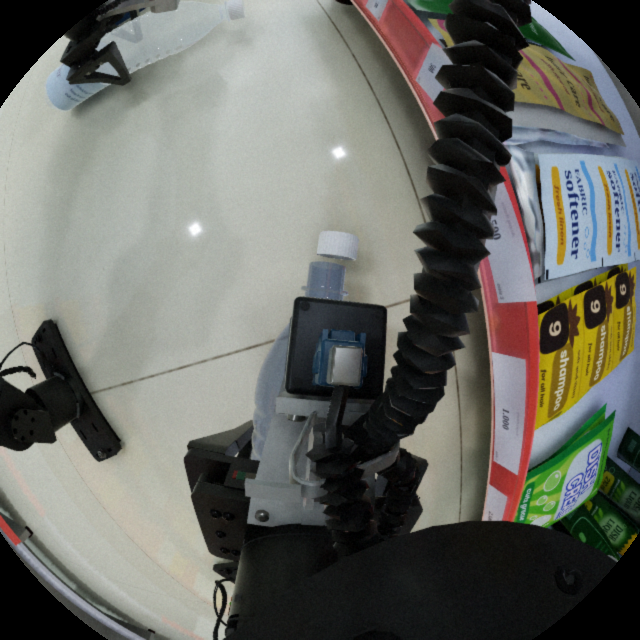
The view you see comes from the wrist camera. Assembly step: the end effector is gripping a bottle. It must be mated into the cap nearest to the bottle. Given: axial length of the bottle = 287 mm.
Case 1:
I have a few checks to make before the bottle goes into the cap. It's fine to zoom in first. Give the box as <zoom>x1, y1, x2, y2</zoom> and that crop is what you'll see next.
<zoom>250, 210, 360, 320</zoom>
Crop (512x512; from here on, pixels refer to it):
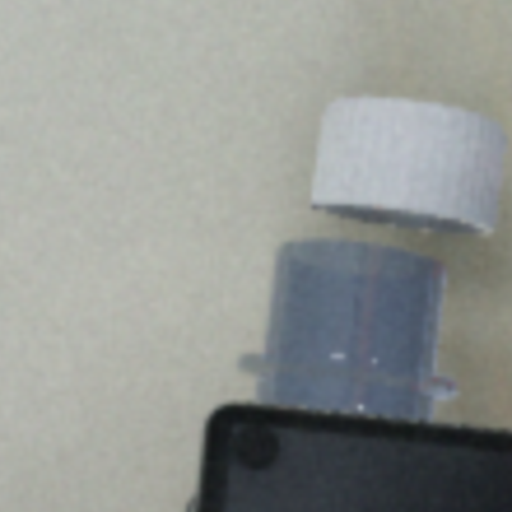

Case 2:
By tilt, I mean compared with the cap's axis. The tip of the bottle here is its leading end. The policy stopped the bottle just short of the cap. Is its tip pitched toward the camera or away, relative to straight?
Its tip is pitched away from the camera.

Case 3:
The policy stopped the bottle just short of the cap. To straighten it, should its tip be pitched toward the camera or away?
Its tip should be pitched toward the camera.

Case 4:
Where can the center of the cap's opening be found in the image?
(402, 219)

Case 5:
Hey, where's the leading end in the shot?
(360, 260)

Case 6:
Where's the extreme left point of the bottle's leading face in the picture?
(276, 250)

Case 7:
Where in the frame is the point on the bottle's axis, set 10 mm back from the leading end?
(352, 327)

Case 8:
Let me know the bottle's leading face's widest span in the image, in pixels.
171

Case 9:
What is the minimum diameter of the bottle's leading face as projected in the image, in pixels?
35

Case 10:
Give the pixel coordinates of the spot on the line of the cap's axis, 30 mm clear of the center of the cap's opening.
(376, 401)

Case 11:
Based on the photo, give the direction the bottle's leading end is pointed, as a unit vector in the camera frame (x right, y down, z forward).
[0.12, -0.99, 0.00]

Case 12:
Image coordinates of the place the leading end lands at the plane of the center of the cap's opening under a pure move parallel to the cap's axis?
(369, 202)
